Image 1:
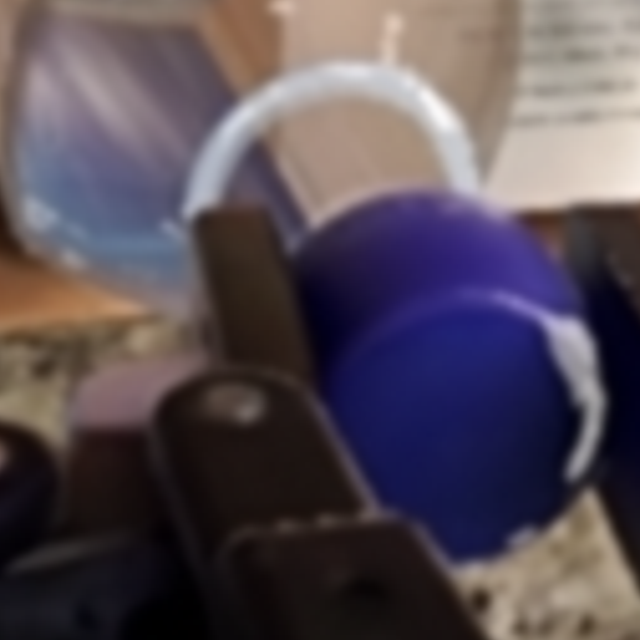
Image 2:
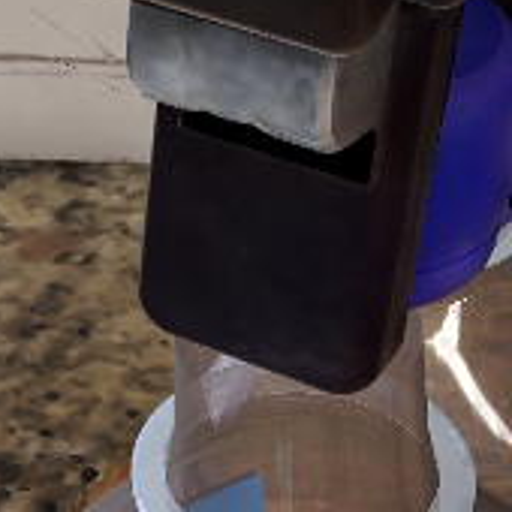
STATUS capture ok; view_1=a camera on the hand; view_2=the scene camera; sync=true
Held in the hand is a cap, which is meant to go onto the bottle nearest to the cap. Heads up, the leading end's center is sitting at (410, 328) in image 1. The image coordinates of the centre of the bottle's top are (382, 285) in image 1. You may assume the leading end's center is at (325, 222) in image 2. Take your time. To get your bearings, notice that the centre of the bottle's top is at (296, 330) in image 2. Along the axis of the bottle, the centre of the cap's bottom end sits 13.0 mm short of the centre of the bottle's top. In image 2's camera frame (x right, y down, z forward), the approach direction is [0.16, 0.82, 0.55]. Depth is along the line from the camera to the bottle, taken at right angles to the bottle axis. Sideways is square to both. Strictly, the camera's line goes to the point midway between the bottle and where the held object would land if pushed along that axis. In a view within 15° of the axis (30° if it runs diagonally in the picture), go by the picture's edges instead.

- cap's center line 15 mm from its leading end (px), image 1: (443, 403)
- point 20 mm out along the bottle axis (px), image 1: (444, 389)
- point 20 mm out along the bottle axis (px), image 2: (291, 161)
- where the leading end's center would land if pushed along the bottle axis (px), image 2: (327, 329)
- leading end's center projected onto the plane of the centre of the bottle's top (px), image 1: (371, 264)
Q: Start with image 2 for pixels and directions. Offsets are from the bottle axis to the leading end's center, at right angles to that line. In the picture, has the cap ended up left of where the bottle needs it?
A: No
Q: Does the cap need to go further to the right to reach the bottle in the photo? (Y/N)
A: N
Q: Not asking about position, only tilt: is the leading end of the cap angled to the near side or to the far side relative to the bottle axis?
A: near side
